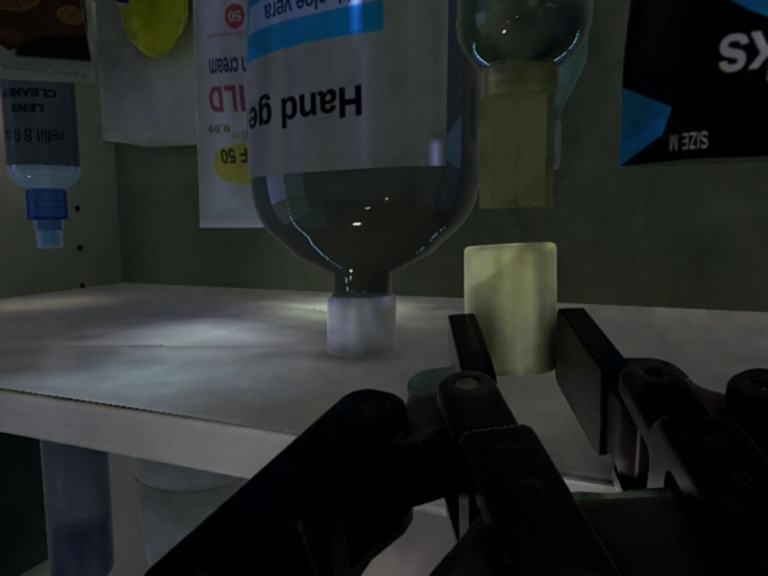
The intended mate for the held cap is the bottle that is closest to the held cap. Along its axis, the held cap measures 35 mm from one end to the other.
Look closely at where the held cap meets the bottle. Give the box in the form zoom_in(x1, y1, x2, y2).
zoom_in(390, 180, 640, 430)
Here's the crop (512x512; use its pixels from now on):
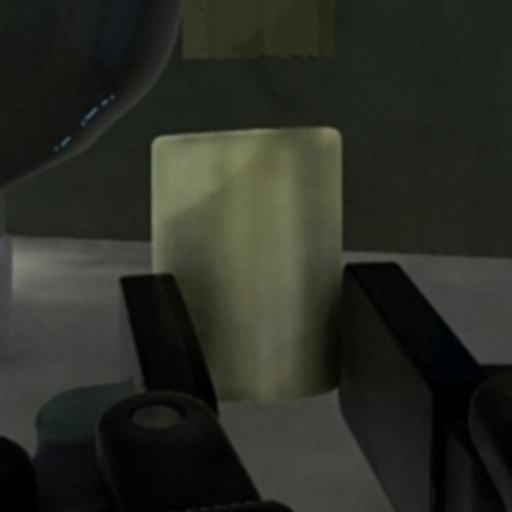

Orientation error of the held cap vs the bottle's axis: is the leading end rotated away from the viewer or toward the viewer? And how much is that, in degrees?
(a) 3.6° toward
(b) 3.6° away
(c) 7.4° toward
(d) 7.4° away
b

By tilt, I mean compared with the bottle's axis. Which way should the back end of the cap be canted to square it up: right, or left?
It should be canted left.
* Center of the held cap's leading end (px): (244, 131)
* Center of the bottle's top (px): (257, 57)
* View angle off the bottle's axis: 89.4°
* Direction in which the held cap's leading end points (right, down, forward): [-0.05, -1.00, -0.04]
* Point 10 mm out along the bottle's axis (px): (256, 127)
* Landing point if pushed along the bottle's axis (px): (245, 56)
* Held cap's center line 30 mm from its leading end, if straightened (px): (241, 351)
